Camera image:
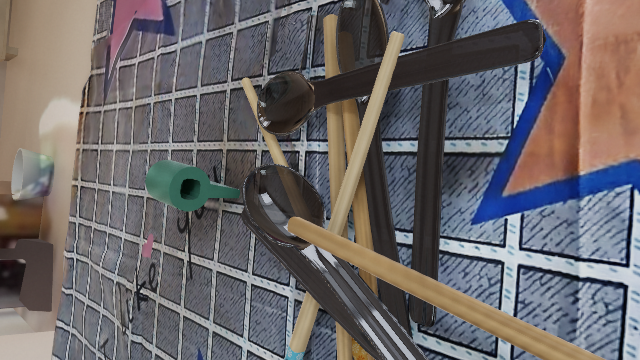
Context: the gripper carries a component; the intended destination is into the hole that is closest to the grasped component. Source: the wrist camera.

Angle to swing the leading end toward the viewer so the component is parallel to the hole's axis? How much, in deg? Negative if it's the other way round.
1
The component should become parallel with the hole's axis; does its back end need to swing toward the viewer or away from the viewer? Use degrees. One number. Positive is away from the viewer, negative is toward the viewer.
1
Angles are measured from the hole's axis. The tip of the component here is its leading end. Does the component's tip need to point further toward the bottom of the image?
Yes
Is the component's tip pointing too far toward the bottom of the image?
No
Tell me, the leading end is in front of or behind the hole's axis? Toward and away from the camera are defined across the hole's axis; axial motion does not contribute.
in front
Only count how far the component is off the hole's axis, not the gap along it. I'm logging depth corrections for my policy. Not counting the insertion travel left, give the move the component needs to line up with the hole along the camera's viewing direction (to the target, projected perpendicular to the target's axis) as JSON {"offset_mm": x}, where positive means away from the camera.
{"offset_mm": 3}
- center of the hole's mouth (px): (190, 189)
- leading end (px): (293, 224)
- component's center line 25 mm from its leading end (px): (326, 240)
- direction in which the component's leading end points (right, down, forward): [-0.57, -0.20, 0.80]
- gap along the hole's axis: 110 mm
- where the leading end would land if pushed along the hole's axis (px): (186, 187)
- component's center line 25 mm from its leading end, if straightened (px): (328, 236)
